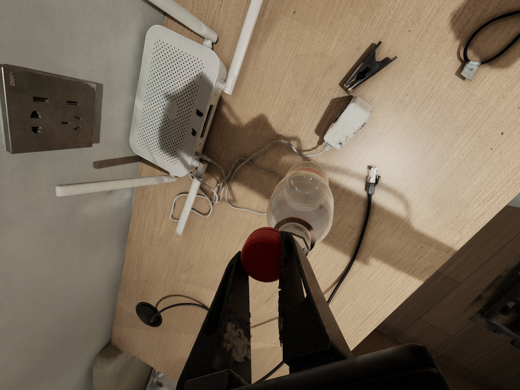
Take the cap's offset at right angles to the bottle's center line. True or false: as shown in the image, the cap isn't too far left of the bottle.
False

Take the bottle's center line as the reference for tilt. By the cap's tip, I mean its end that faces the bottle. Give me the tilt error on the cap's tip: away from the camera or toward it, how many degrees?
Away from the camera, 6.2°

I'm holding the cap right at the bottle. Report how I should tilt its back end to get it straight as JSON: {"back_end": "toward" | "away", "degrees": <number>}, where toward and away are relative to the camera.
{"back_end": "away", "degrees": 6.2}

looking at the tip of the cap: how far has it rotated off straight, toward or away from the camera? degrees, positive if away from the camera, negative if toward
+6.2°
